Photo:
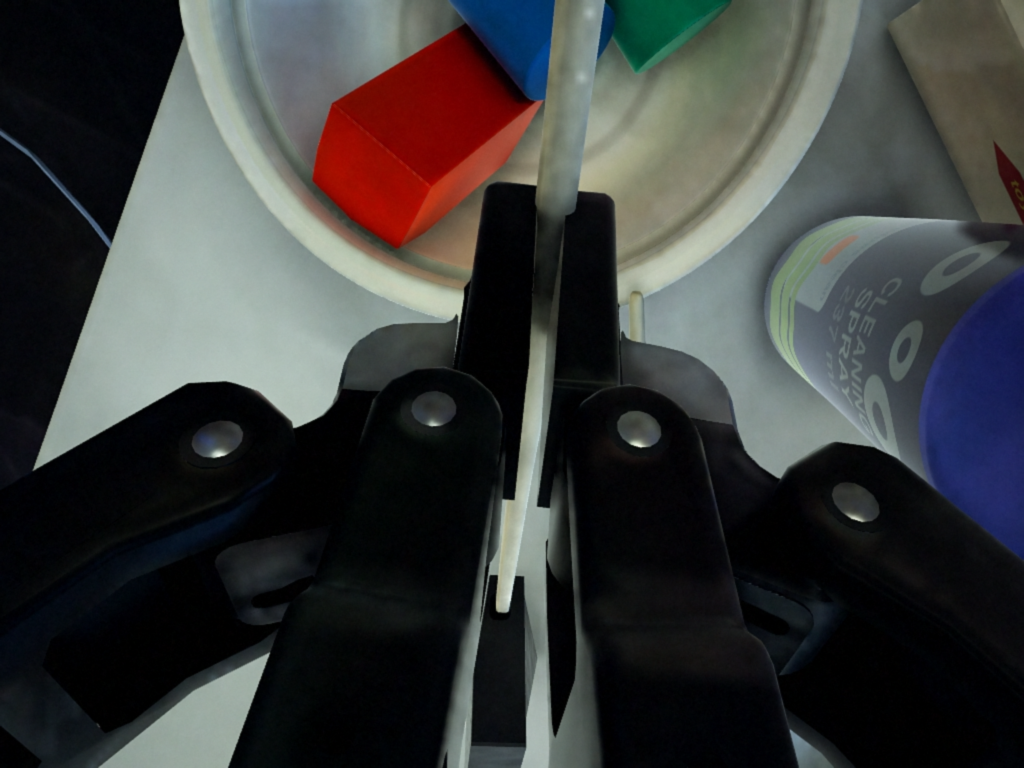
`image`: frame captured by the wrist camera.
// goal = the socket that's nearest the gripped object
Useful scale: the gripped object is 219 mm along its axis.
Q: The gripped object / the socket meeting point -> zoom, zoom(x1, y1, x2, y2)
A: zoom(470, 520, 590, 640)
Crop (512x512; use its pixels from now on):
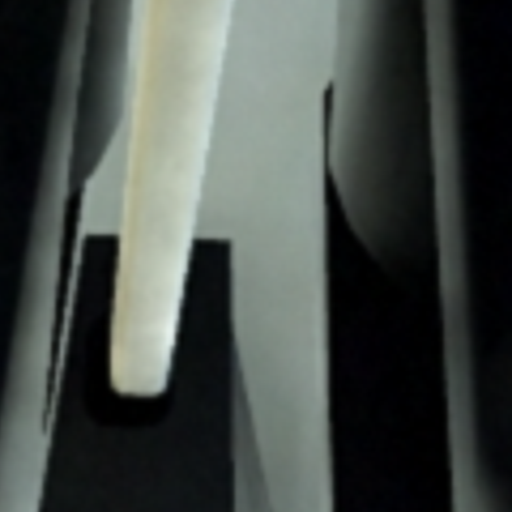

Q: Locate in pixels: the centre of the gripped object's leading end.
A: (139, 350)

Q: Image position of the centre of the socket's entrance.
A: (130, 370)

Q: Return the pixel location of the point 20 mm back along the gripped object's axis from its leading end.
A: (159, 195)

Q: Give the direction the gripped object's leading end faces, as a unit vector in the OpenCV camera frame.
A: [-0.06, 0.63, 0.78]

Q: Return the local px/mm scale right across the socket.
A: 17.2

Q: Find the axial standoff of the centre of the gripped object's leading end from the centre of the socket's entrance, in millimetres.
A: 3

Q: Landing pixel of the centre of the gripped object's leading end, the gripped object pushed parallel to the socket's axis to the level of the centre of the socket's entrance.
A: (135, 377)

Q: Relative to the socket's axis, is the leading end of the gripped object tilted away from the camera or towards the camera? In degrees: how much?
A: 4 degrees away

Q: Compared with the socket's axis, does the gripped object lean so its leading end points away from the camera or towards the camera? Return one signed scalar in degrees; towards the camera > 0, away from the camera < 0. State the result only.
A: -4
